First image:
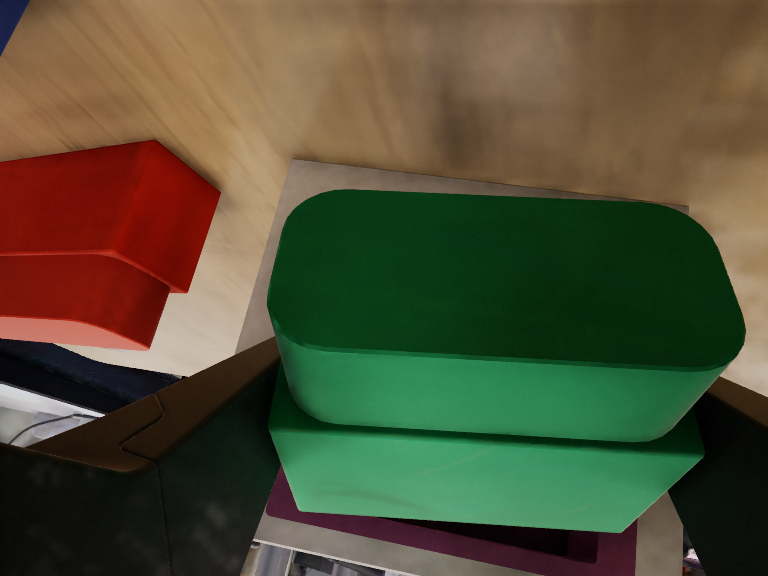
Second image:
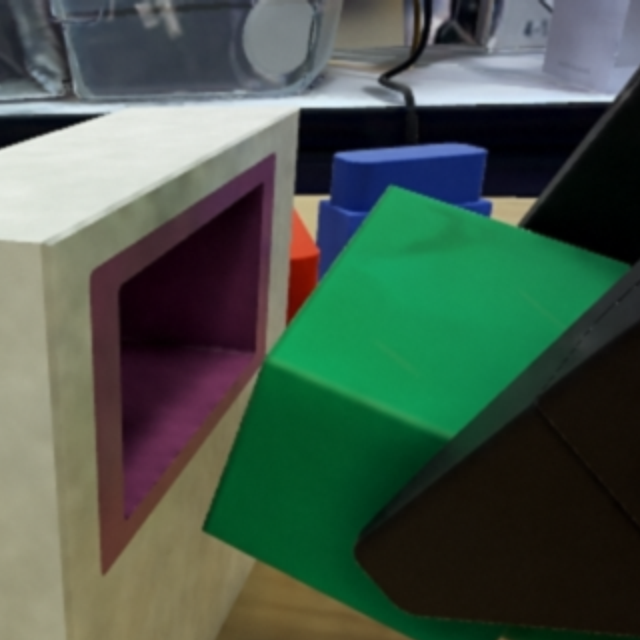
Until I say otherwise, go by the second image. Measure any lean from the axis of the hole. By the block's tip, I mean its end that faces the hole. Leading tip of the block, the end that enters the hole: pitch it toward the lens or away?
Away
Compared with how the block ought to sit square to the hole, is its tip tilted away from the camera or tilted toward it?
Toward it
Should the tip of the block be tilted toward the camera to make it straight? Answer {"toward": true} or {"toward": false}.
{"toward": false}
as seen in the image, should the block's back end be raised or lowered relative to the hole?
it should be raised.
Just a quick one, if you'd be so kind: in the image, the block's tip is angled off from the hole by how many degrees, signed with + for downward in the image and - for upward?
-16°
